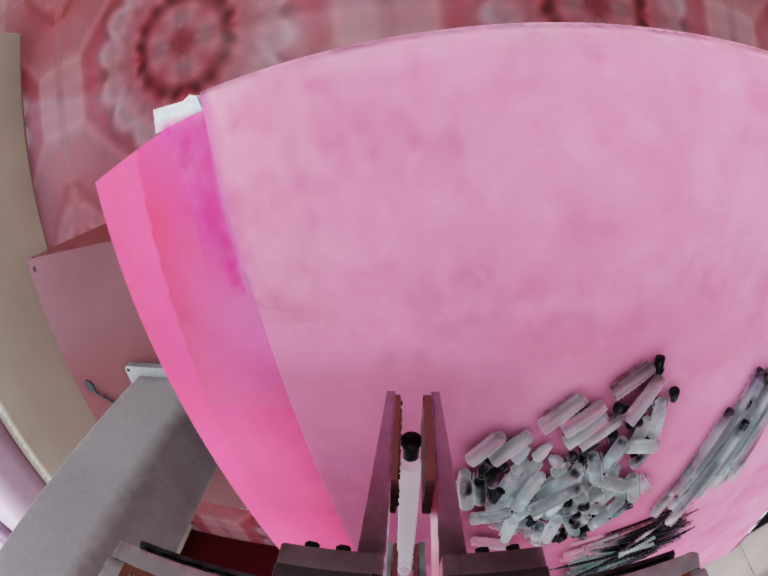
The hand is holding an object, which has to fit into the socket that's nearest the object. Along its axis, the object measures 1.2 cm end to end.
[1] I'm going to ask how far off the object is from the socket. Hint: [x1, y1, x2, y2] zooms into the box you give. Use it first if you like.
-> [360, 410, 460, 510]
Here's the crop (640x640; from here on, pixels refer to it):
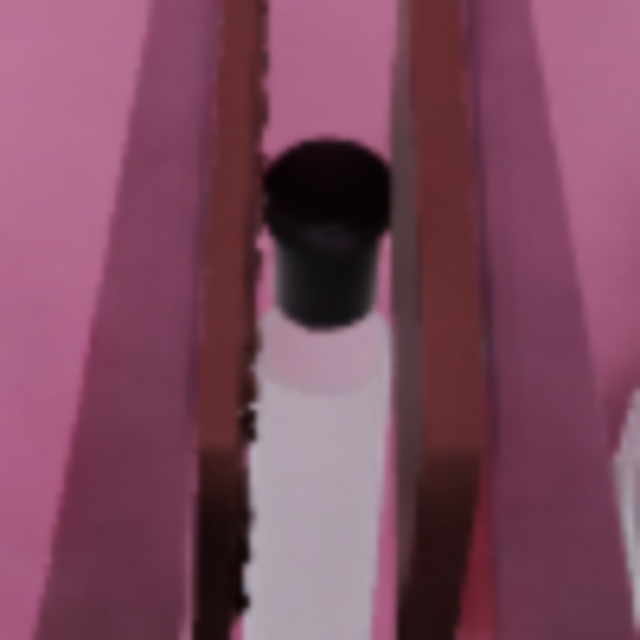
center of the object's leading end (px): (325, 291)
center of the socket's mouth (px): (322, 344)
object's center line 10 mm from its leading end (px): (328, 196)
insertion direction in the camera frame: [0.02, 0.93, 0.37]
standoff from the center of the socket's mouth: 2.7 mm
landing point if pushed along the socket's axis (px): (324, 317)

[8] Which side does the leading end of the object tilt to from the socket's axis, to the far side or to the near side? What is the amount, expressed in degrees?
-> far side, 3°

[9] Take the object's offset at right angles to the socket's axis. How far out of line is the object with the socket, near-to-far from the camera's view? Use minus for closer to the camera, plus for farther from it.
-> +2.5 mm
